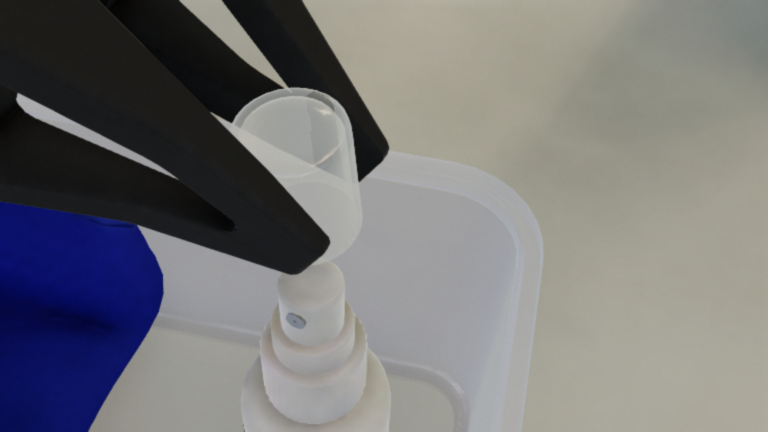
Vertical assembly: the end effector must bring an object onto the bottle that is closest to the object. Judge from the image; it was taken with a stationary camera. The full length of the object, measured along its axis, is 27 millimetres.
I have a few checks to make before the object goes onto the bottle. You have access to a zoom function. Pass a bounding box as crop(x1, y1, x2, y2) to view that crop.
crop(160, 0, 500, 340)
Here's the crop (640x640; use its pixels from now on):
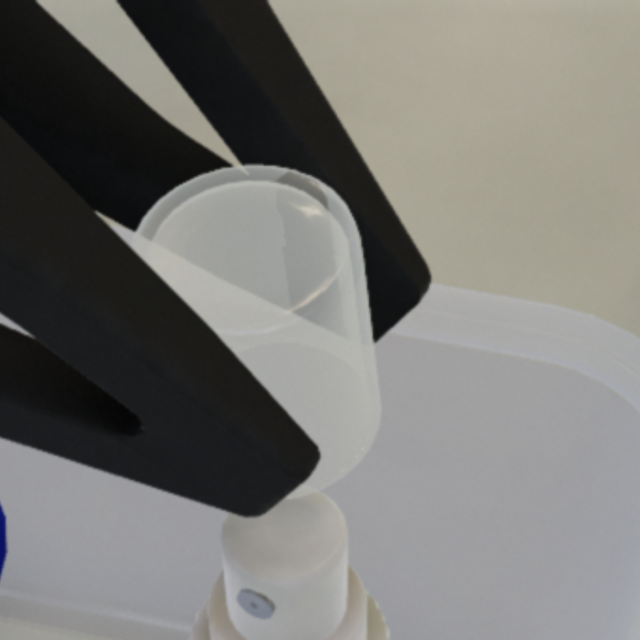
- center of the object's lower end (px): [277, 417]
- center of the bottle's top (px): [283, 529]
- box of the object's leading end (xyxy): [174, 337, 380, 503]
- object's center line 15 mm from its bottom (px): [259, 324]
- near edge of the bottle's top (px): [286, 581]
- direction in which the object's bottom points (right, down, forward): [0.05, 0.60, 0.80]
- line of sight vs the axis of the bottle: 36°
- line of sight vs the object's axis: 38°
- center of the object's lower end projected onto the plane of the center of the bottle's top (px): [281, 490]
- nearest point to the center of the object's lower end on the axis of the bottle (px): [280, 457]
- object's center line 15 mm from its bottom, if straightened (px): [273, 318]
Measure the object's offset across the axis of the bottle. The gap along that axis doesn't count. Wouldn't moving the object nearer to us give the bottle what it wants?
Yes
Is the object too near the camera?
No
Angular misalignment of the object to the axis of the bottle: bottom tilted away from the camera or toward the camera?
away
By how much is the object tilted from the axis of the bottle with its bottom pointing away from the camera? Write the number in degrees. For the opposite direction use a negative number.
+3
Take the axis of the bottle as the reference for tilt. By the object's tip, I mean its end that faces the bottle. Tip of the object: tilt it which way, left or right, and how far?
5° to the left
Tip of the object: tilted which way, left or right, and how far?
5° to the right
